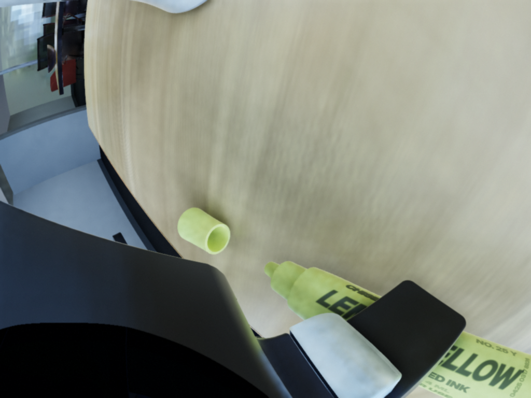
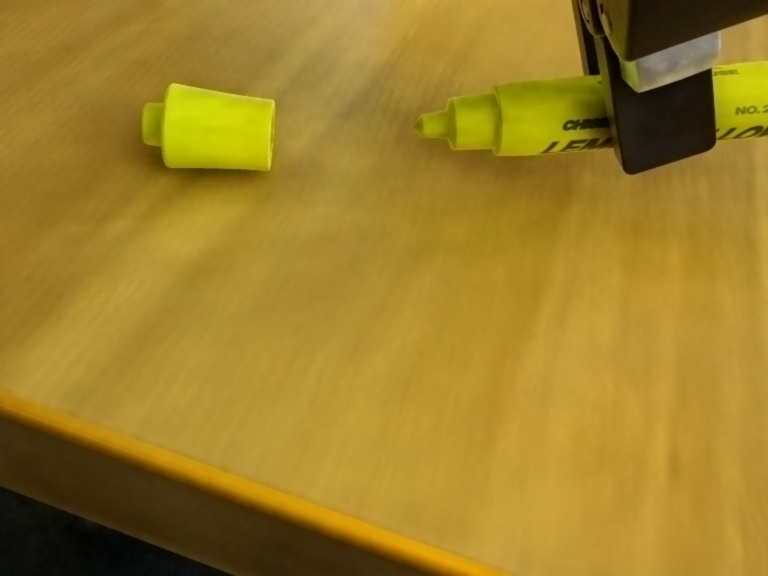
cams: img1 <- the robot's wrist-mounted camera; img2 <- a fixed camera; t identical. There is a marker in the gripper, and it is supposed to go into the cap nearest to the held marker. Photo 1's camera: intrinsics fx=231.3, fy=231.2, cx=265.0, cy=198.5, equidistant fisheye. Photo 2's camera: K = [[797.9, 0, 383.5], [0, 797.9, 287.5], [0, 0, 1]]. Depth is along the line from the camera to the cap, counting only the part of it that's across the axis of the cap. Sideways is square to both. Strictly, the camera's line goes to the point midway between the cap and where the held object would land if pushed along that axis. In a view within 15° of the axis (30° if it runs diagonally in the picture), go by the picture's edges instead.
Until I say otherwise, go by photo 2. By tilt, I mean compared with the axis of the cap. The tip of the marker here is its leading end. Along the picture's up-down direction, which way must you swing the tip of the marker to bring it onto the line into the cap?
Upward
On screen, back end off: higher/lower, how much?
Higher, 10°
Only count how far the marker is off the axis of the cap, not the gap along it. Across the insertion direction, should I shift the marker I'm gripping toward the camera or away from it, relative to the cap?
I should shift it toward the camera.
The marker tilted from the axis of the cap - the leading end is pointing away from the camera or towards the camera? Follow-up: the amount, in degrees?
0°
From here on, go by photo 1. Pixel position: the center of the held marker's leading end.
(265, 265)
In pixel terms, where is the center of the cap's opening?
(218, 239)
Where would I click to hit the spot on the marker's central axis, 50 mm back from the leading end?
(387, 334)
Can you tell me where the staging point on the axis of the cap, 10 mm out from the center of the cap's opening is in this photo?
(232, 247)
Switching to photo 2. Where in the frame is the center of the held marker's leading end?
(412, 127)
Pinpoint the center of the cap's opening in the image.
(271, 135)
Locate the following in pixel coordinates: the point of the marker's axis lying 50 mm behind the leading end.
(621, 110)
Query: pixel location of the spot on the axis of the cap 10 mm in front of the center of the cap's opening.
(315, 139)
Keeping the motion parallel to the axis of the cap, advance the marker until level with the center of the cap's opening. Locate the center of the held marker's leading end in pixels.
(273, 113)
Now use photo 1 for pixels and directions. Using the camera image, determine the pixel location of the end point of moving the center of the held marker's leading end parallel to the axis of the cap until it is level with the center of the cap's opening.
(211, 235)
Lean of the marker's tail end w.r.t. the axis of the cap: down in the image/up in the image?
down
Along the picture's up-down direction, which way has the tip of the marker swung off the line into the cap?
Upward
